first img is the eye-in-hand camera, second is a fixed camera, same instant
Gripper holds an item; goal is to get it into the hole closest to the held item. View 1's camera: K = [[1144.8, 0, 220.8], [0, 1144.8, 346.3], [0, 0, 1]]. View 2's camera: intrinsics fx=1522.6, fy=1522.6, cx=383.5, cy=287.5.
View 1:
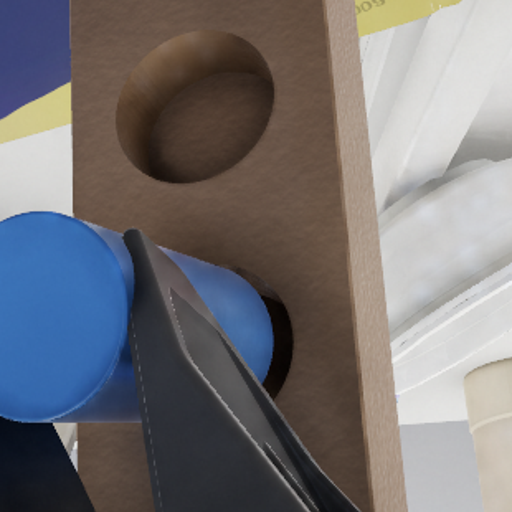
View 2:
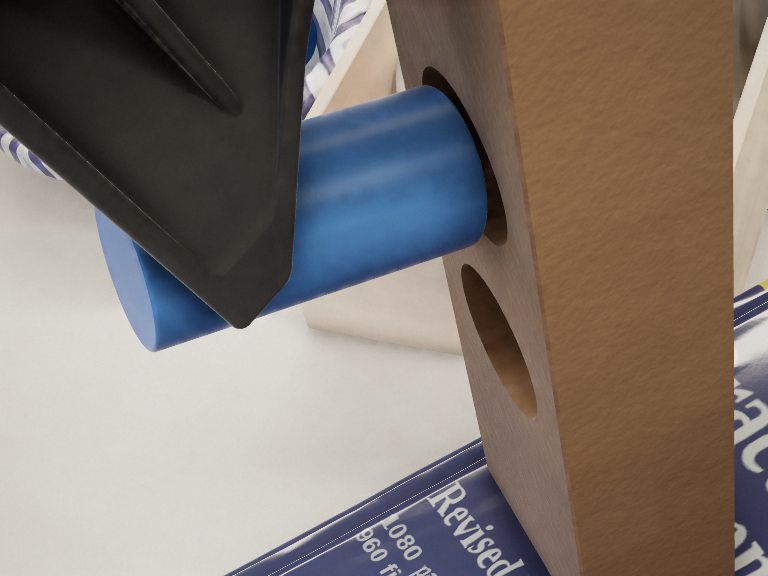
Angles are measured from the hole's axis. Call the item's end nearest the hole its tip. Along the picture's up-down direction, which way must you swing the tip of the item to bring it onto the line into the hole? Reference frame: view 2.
Upward
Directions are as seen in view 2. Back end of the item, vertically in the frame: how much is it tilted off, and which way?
5°, up
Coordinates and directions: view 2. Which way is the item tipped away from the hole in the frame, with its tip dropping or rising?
dropping
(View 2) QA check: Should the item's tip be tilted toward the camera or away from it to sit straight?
The tip should be tilted 11° toward the camera.
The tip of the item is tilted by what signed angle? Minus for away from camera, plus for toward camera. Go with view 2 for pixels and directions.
-11°
